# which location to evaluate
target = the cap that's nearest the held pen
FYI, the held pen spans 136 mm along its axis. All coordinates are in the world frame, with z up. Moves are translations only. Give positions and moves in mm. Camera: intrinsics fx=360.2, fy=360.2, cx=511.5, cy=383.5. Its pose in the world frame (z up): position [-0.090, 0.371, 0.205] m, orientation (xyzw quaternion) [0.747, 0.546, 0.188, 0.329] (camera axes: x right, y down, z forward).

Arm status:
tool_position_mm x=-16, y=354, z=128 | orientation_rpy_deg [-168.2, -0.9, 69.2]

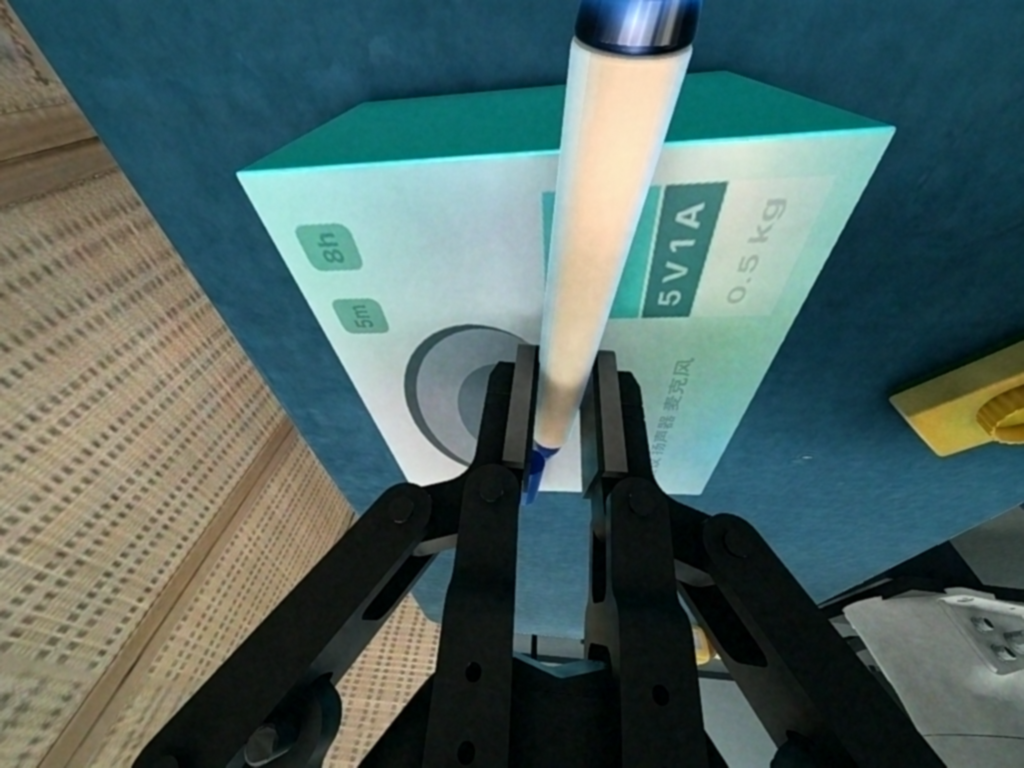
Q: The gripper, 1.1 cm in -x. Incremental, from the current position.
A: x=-11, y=0, z=0

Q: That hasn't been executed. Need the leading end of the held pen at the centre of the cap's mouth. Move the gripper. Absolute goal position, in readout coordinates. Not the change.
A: x=-6, y=343, z=124
